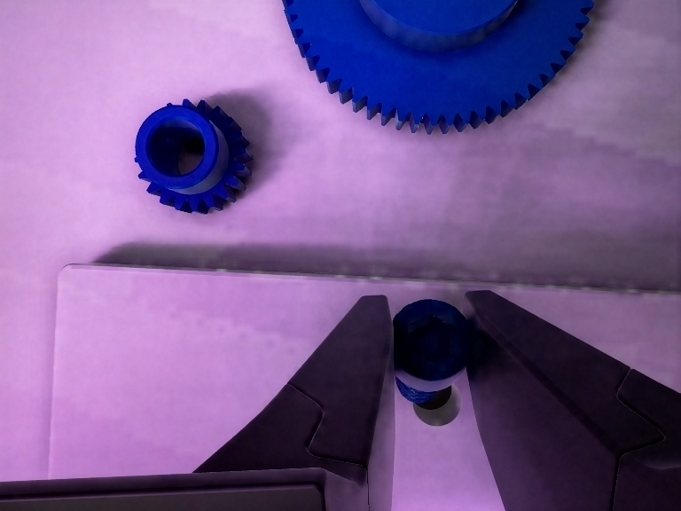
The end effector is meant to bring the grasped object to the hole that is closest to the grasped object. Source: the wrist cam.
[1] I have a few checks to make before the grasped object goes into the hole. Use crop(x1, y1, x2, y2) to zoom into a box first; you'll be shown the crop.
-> crop(320, 291, 540, 511)
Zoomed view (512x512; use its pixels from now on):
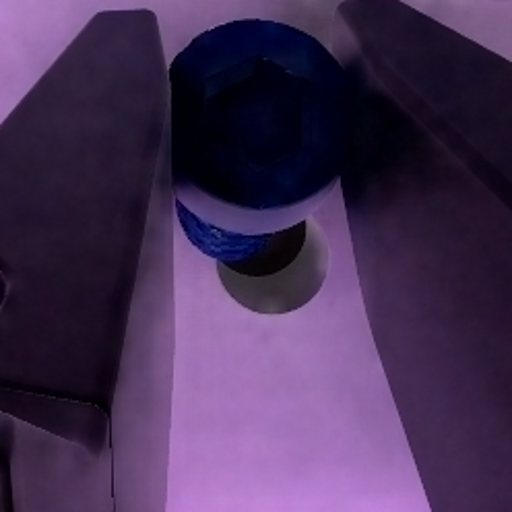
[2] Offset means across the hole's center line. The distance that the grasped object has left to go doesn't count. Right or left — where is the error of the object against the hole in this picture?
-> Left
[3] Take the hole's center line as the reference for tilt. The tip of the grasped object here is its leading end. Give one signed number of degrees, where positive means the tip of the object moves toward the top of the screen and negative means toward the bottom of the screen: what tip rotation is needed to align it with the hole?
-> 23
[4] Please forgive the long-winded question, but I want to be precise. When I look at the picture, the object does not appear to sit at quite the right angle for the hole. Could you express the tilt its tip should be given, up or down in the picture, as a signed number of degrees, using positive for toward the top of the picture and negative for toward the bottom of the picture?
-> +23°
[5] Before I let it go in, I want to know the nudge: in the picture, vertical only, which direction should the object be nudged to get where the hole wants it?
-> Down
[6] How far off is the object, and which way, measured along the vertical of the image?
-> 5 mm toward the top
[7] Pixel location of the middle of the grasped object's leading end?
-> (227, 209)
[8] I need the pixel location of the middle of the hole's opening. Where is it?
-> (272, 258)
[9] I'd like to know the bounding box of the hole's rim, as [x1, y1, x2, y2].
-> [217, 203, 327, 313]
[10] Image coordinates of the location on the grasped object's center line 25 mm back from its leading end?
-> (250, 121)
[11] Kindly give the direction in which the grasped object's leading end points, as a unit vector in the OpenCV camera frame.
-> [0.04, 0.39, 0.92]
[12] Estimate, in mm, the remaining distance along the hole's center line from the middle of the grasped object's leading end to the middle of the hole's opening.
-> Can't tell exactly from nearly end-on: about 0 to 14 mm. A side view would help.
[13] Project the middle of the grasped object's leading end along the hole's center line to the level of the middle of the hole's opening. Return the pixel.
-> (224, 202)
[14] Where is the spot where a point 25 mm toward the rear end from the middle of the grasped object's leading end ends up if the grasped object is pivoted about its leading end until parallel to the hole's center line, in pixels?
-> (256, 276)
